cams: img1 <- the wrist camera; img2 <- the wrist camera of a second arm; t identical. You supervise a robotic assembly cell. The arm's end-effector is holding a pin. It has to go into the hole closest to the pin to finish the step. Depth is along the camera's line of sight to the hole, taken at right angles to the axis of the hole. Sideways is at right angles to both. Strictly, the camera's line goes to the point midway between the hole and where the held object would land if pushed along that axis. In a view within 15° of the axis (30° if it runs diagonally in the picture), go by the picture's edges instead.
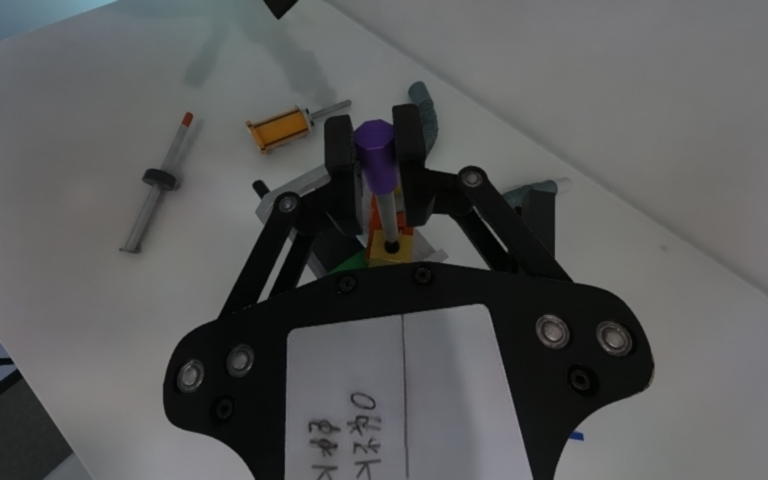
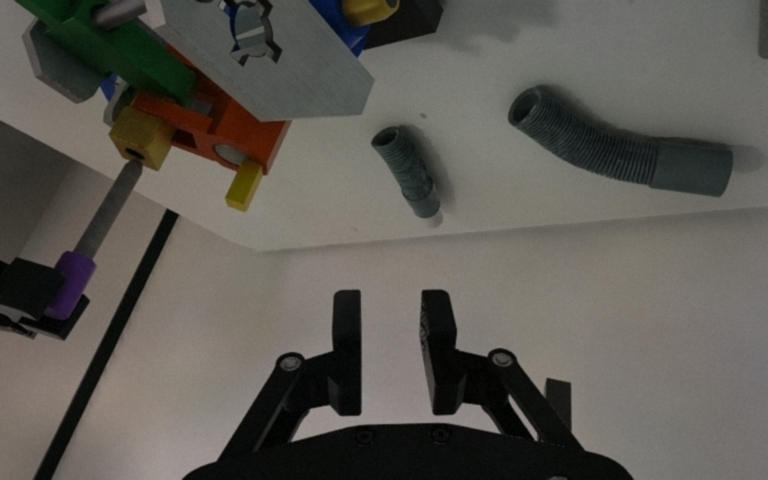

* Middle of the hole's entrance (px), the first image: x=391, y=246
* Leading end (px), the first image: x=391, y=238
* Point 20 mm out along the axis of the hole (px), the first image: x=396, y=233
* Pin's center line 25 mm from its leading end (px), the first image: x=388, y=216
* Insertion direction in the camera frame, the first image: [-0.10, 0.37, 0.93]
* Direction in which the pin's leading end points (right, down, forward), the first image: [0.10, 0.43, 0.89]
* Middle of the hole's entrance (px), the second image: x=134, y=153
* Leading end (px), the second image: x=137, y=162
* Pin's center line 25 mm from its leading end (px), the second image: x=111, y=206
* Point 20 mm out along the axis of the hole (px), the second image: x=113, y=191
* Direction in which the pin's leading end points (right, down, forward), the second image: [0.21, -0.83, 0.52]
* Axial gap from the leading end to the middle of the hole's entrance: 3.5 mm
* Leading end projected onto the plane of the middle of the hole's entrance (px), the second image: x=141, y=155
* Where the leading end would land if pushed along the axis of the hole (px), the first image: x=391, y=240
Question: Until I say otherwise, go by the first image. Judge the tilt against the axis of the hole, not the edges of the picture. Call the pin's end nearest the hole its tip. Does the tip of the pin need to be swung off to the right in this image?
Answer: No.
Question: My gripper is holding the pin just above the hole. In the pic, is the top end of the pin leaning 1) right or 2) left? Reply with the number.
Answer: 2
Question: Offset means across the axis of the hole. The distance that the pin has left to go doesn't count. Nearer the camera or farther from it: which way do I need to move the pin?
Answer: Nearer the camera.
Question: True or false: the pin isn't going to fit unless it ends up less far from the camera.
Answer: True
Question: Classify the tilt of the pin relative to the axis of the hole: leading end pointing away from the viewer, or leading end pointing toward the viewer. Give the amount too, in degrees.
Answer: 0 deg
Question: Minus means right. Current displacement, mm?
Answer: 1.5 mm
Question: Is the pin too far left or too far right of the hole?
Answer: left
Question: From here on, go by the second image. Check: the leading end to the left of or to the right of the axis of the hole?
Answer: Right
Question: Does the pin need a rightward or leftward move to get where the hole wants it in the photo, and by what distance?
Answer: Leftward, 2.8 mm
